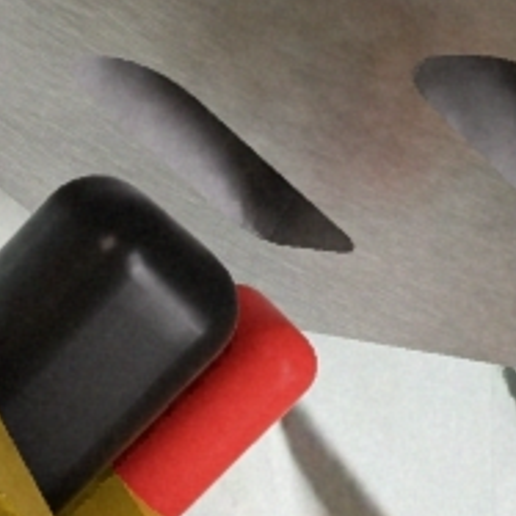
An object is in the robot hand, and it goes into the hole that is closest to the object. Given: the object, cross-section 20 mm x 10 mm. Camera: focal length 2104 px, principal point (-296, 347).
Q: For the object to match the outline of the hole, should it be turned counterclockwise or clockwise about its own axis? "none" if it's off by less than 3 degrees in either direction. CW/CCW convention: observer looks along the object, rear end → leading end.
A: none
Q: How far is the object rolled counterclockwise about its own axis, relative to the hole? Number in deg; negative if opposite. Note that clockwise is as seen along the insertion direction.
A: -1
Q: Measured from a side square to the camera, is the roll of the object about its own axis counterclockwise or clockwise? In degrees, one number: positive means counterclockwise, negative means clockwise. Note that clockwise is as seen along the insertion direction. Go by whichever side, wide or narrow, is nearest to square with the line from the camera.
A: -34
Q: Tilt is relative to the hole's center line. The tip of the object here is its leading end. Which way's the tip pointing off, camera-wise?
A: Toward the camera.
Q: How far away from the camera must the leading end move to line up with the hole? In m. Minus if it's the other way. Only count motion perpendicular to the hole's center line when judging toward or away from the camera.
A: 0.0005
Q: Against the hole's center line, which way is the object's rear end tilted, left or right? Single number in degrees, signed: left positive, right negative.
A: 13
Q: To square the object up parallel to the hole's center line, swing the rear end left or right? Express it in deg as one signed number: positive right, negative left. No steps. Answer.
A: 13
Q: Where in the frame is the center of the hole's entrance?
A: (207, 156)
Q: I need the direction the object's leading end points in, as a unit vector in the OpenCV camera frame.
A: [0.65, -0.72, -0.23]
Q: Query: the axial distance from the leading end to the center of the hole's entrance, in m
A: 0.0054
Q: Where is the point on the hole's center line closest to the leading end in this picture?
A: (162, 228)
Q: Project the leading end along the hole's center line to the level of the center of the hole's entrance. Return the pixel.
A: (260, 182)
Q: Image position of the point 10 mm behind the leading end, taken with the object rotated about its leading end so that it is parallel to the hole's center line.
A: (133, 392)
